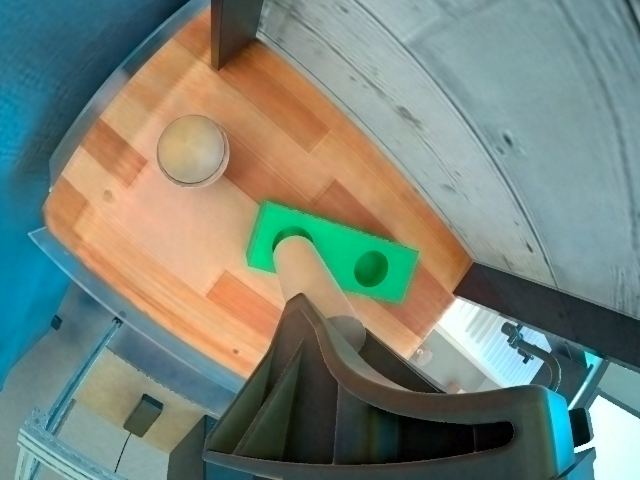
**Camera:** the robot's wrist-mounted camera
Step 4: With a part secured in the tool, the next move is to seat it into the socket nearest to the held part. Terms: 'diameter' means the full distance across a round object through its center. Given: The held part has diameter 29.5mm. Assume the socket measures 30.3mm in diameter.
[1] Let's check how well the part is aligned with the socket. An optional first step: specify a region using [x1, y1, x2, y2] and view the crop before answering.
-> [220, 200, 340, 320]
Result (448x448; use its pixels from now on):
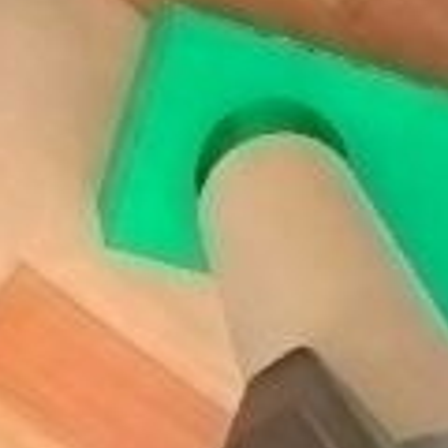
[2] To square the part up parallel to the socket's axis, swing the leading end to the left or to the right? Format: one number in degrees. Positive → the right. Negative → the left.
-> -1
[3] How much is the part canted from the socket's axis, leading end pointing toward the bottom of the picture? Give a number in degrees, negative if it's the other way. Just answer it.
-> -12
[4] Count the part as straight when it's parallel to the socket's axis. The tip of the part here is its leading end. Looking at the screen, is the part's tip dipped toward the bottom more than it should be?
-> No
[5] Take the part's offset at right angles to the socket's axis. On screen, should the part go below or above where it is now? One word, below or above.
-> above
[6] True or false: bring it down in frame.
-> False
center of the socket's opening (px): (273, 176)
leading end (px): (278, 209)
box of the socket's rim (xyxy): [195, 98, 349, 253]
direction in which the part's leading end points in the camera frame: [-0.26, -0.37, 0.89]
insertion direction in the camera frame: [-0.28, -0.17, 0.94]
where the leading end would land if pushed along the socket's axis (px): (266, 195)
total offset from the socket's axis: 4.0 mm
